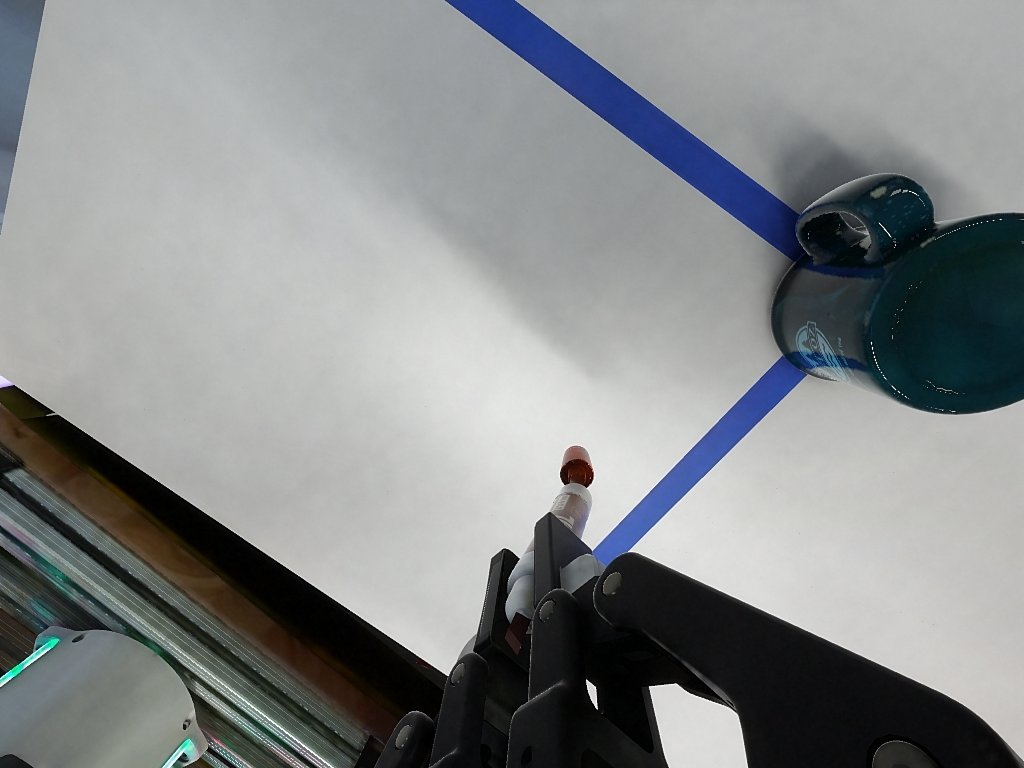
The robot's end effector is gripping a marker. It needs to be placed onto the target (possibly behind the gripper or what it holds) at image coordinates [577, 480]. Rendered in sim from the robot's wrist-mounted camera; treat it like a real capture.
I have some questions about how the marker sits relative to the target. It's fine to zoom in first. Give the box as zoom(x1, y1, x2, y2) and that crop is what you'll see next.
zoom(530, 450, 630, 550)
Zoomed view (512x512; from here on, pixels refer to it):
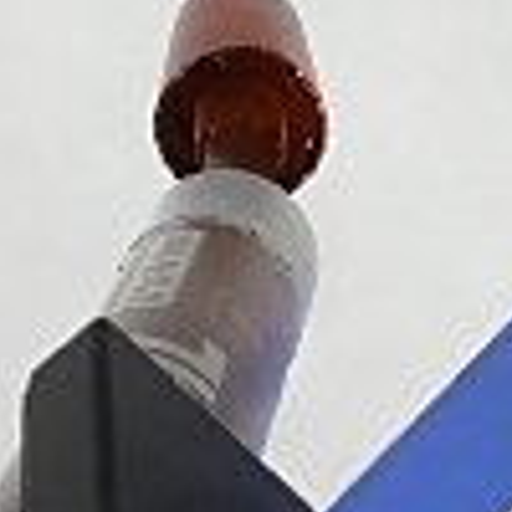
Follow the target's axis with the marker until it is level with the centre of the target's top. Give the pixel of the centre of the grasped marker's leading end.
[230, 228]
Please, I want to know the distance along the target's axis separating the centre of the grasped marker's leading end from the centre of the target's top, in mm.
5 mm
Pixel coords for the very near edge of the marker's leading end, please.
[232, 168]
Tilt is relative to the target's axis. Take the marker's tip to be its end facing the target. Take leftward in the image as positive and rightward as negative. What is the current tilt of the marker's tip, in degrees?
-7.8°
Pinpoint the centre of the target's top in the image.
[240, 155]
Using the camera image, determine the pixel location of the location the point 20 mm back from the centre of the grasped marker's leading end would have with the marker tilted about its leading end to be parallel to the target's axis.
[232, 372]
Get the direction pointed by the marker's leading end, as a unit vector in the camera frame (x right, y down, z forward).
[0.29, -0.03, 0.96]
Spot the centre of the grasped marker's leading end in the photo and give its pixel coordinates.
[230, 255]
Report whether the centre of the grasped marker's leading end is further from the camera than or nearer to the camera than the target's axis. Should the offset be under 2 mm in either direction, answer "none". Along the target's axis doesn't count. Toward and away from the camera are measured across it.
further
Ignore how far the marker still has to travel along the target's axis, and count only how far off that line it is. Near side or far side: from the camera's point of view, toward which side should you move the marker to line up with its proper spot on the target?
Near side
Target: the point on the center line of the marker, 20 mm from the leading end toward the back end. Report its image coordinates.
[201, 322]
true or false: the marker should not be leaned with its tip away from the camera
true
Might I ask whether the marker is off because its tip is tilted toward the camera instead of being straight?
No
